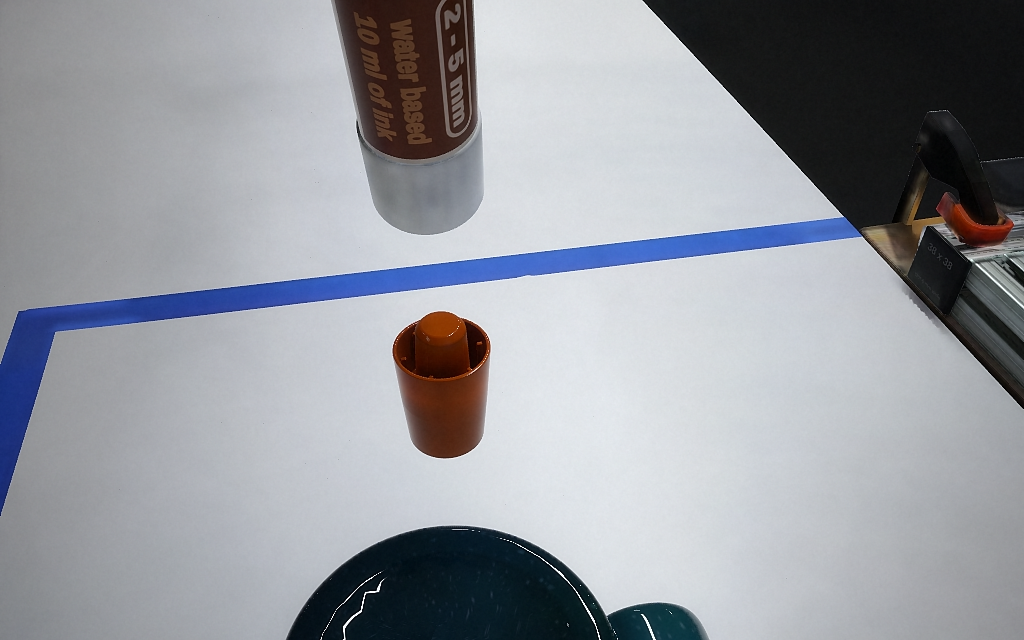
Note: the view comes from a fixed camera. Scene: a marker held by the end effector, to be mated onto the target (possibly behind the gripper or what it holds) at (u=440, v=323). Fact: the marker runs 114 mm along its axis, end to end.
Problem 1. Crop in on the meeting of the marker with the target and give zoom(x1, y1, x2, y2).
zoom(190, 0, 700, 510)
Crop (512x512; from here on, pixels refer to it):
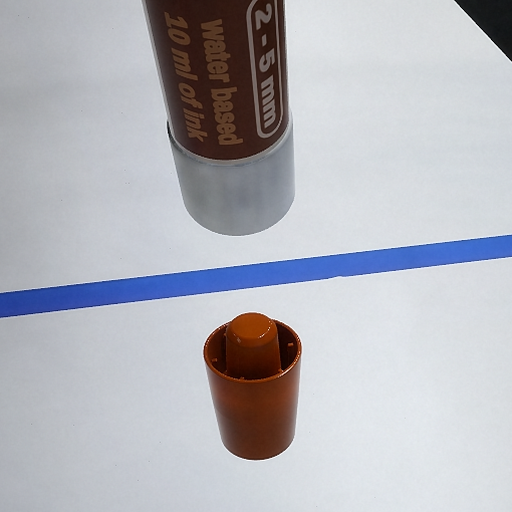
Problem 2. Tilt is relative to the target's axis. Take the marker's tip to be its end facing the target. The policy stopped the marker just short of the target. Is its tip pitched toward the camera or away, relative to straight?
Its tip is pitched away from the camera.
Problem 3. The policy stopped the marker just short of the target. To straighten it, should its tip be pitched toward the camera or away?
Its tip should be pitched toward the camera.
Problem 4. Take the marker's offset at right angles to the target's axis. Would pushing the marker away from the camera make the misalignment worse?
Yes
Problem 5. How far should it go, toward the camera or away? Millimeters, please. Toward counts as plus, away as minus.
+1.7 mm
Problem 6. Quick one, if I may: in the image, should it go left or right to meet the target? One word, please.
right
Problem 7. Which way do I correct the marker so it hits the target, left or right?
right
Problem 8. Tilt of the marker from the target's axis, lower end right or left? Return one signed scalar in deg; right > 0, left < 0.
2.5
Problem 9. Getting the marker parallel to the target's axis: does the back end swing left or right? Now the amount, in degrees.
Right, 2.5 degrees
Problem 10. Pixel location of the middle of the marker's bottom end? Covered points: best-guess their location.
(239, 191)
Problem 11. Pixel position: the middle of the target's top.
(251, 325)
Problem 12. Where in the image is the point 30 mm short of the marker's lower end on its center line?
(219, 41)
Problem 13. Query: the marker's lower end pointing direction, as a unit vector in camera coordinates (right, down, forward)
[0.00, 0.51, 0.86]
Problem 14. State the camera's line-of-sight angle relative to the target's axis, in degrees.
49.2 degrees
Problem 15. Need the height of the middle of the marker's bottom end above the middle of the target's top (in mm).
26.7 mm
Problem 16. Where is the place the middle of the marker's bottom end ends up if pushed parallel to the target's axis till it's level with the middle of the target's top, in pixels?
(247, 319)
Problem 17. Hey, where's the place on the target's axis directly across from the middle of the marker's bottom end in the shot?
(243, 197)
